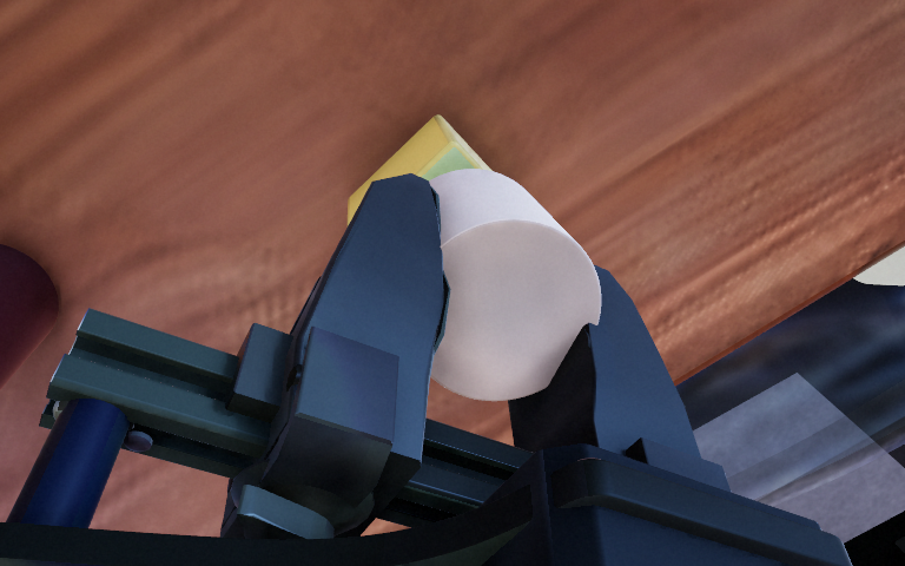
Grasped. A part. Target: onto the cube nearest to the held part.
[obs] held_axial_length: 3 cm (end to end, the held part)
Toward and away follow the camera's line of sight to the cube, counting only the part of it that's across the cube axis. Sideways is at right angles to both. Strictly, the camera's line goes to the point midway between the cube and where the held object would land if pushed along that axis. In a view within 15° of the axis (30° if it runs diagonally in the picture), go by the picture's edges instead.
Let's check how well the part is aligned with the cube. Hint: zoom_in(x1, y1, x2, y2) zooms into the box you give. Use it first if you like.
zoom_in(270, 60, 640, 430)
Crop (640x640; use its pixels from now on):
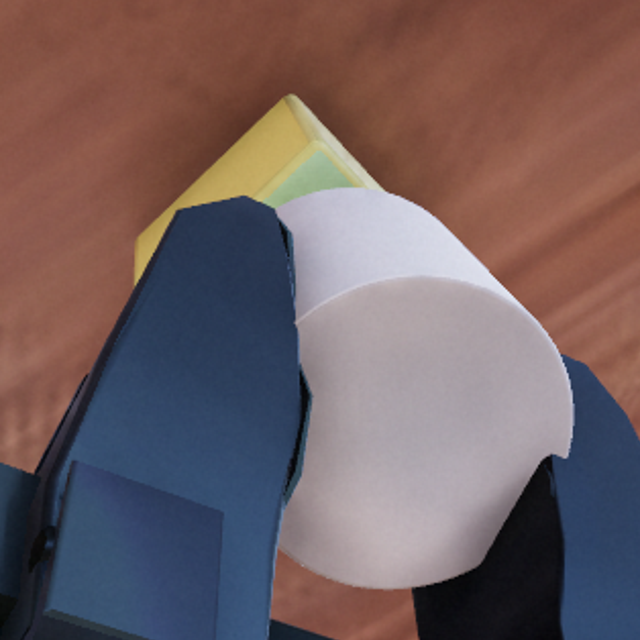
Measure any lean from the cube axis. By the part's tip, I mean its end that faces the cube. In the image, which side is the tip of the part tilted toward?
Left
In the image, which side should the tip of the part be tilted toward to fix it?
Right
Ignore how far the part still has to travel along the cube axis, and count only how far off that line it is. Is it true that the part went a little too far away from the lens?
No
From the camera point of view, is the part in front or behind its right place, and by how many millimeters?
In front, 2.4 mm
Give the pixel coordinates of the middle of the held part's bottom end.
(343, 322)
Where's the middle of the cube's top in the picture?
(313, 318)
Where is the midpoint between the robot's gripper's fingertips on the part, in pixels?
(361, 372)
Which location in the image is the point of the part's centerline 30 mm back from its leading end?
(408, 440)
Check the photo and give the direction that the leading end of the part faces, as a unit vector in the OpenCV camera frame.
[-0.16, -0.37, 0.91]
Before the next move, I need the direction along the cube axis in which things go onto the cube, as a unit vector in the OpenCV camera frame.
[-0.12, -0.38, 0.92]
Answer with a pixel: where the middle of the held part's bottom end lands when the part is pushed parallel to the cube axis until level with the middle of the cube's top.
(329, 290)
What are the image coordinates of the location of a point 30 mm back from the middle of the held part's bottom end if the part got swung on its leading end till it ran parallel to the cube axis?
(394, 442)
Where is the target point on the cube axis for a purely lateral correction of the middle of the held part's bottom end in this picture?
(325, 351)
